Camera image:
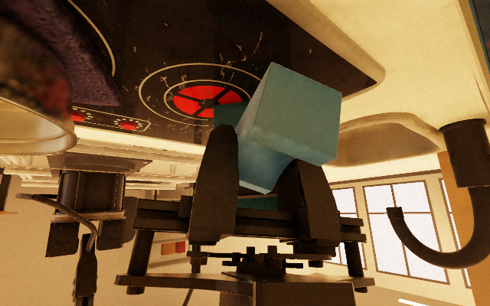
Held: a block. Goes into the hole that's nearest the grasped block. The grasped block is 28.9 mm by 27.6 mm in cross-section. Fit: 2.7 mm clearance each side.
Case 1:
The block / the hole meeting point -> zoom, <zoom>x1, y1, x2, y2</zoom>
<zoom>120, 40, 340, 260</zoom>
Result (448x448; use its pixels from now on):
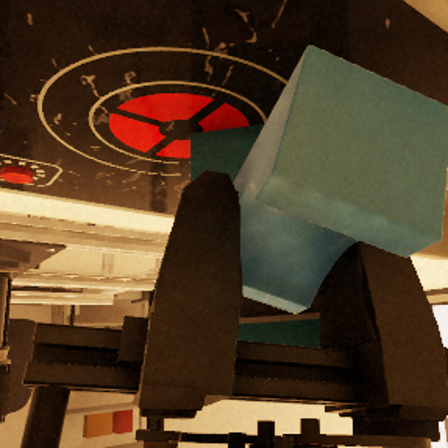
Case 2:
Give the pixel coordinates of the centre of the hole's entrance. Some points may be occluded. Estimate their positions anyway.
[267, 263]
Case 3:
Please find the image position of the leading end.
[260, 253]
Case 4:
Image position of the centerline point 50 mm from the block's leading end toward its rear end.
[339, 171]
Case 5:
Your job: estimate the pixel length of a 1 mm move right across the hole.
3.1
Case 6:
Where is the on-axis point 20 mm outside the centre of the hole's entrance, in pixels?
[258, 251]
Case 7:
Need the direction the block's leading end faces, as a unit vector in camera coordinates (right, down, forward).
[-0.28, 0.35, 0.89]
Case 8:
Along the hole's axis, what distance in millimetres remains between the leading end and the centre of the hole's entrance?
Hard to tell from nearly end-on: about 7 to 22 mm. A look from the side would settle it.
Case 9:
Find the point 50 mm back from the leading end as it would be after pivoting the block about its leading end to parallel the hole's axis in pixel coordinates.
[220, 201]
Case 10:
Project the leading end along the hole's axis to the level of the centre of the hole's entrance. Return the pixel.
[267, 262]
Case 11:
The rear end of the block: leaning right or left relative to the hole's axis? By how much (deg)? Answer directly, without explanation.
Right, 25°
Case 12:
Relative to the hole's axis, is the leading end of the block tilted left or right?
Left
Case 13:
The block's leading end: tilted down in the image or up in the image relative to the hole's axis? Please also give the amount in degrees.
Down, 8°
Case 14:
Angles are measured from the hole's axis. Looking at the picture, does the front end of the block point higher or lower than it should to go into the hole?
lower
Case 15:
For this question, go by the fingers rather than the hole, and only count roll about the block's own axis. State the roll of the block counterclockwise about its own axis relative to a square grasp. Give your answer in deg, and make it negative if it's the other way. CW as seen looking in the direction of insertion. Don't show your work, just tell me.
-12
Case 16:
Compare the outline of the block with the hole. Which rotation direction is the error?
Clockwise
